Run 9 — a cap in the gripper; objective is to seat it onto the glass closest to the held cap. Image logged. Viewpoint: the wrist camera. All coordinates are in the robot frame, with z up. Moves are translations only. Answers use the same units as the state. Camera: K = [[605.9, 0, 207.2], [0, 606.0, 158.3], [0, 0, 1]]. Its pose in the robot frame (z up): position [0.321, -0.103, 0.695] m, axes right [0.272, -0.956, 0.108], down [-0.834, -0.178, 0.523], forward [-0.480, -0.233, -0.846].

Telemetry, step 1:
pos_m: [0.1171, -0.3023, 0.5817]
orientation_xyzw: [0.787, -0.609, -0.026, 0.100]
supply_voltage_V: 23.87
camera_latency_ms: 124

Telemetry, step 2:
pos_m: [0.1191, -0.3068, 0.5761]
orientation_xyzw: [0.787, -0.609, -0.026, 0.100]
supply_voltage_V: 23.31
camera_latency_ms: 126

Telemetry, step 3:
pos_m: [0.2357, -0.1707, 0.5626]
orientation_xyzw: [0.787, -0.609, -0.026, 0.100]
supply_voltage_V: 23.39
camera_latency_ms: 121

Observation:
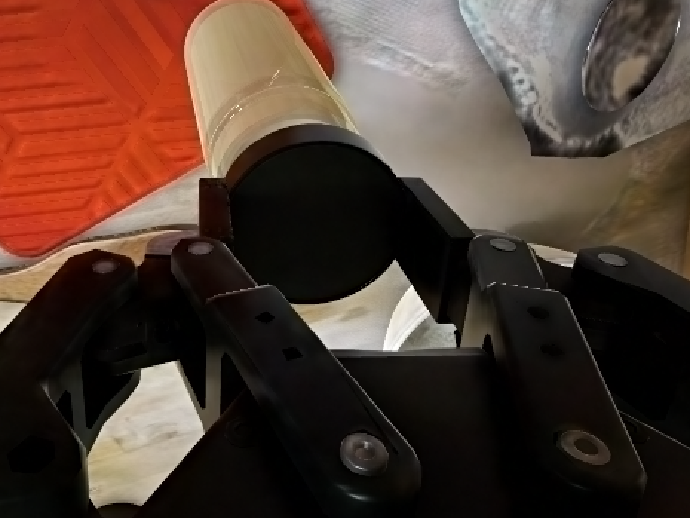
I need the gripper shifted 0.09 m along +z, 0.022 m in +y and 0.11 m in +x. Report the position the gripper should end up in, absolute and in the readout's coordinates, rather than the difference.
[0.3457, -0.1487, 0.6526]

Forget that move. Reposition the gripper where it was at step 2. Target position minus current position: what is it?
[-0.1166, -0.1361, 0.0135]
